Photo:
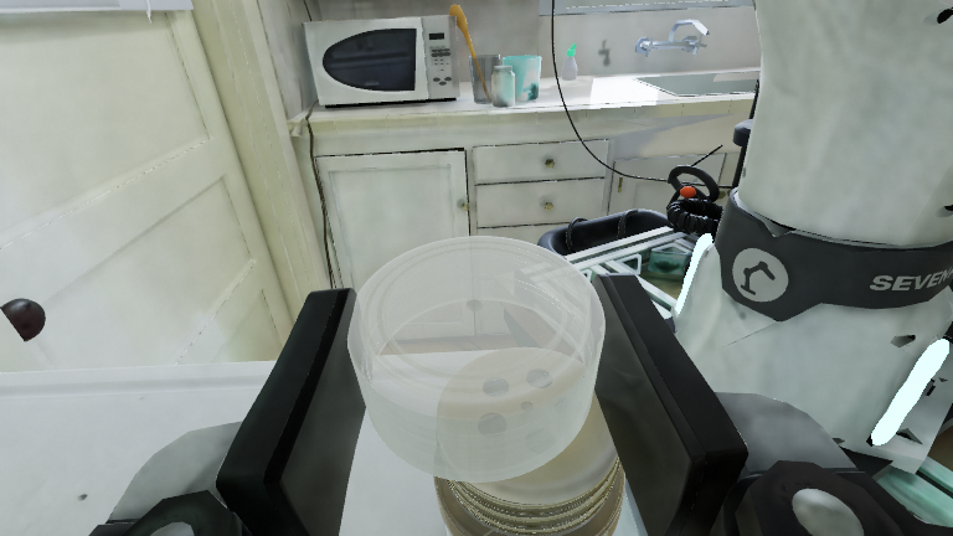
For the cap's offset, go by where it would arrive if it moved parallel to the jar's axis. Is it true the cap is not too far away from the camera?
Yes
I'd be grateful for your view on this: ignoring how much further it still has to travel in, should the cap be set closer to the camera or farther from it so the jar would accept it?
farther
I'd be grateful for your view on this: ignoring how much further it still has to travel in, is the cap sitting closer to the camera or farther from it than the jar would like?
closer
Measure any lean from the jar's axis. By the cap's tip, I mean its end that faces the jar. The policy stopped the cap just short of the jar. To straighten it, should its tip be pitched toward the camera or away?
Its tip should be pitched toward the camera.
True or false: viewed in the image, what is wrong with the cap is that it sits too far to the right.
False
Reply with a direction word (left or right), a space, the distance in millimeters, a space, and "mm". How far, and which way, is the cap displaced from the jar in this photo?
left 9.8 mm
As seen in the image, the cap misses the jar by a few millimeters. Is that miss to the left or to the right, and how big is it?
To the left, 9.8 mm
